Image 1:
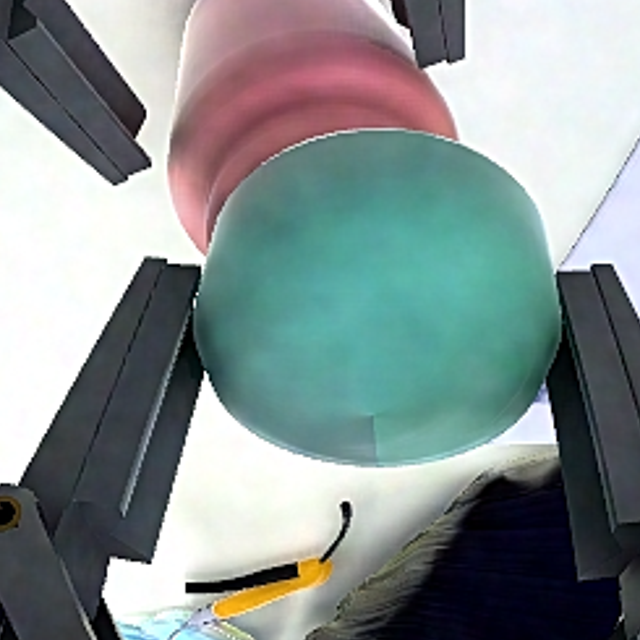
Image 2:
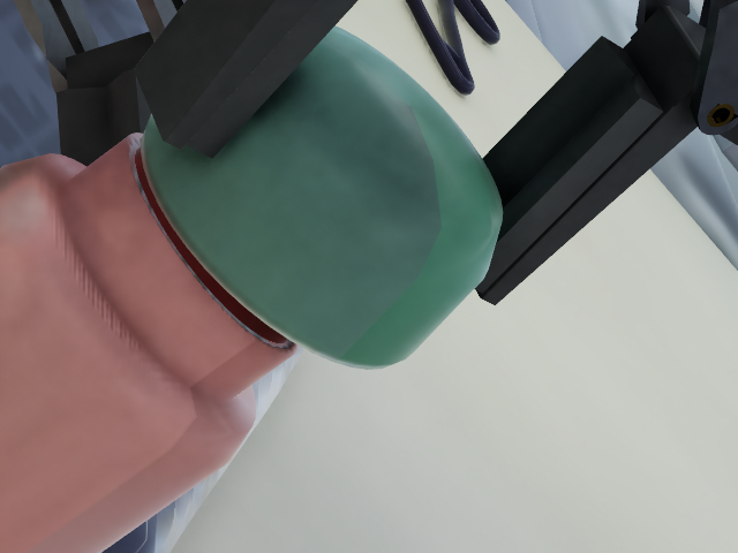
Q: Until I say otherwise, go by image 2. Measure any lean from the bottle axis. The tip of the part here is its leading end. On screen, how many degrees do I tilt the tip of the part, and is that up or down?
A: 8°, up
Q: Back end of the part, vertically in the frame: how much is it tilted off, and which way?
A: 8°, up
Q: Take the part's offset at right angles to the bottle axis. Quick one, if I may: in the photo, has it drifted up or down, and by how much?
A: Down, 6.8 mm
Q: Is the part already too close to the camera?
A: No
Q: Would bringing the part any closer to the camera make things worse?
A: No
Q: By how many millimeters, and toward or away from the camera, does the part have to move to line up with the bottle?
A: 6.3 mm toward the camera.
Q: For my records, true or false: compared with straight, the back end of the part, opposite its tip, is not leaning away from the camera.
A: True
